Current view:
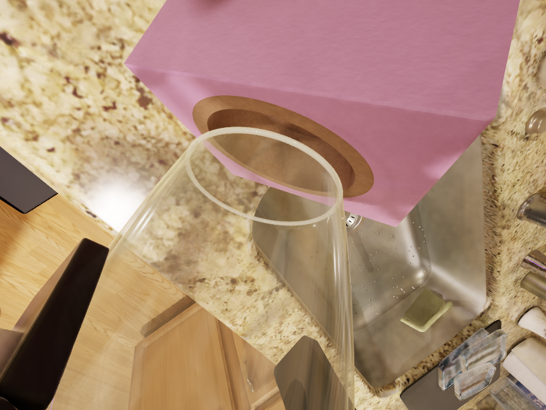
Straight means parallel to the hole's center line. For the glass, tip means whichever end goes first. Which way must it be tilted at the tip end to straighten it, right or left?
right

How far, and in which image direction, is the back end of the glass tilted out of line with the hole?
6° to the right

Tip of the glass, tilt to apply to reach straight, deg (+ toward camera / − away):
19°

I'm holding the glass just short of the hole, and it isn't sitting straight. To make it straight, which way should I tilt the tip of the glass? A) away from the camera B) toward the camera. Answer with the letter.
B

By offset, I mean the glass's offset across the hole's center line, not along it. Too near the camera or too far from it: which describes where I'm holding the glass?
Too near the camera.
